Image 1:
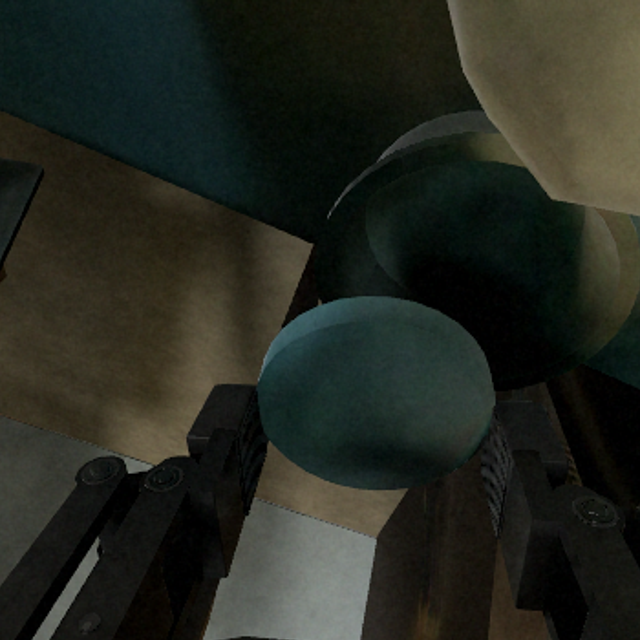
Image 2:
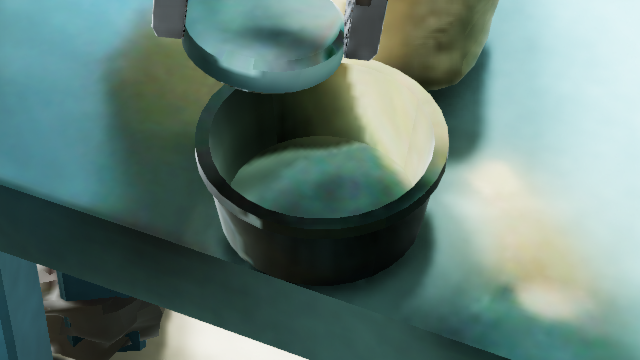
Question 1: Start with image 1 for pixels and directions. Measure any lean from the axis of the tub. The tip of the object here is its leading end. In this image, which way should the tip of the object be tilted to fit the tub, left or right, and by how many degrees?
Right, 7.2 degrees
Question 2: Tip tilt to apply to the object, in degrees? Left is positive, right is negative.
-7.2°
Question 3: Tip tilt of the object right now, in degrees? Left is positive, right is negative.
+7.2°
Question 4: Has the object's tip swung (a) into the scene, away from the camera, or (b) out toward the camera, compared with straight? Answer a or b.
a
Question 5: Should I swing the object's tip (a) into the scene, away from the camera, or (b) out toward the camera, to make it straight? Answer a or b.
b
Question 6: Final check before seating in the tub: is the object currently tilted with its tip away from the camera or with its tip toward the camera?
It is tilted with its tip 4.9° away from the camera.
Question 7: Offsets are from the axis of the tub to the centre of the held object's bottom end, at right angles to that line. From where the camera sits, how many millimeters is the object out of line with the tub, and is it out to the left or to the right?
16.2 mm, to the left
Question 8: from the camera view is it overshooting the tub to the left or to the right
to the left
